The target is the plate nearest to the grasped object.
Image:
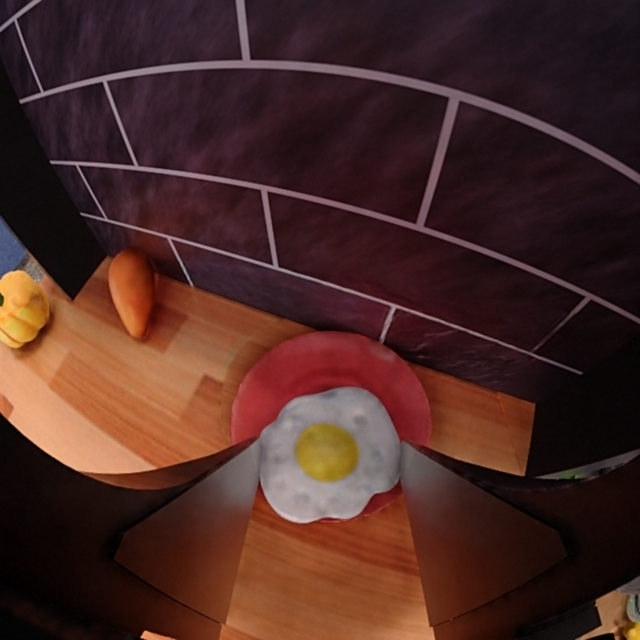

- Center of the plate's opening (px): (334, 421)
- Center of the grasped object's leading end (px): (328, 454)
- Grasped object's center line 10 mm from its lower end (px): (328, 451)
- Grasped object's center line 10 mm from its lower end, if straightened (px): (328, 451)
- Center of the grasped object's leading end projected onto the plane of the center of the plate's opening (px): (327, 459)

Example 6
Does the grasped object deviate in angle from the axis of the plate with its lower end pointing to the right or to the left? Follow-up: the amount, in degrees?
0°

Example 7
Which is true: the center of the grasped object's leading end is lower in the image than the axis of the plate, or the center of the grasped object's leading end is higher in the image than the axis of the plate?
Lower
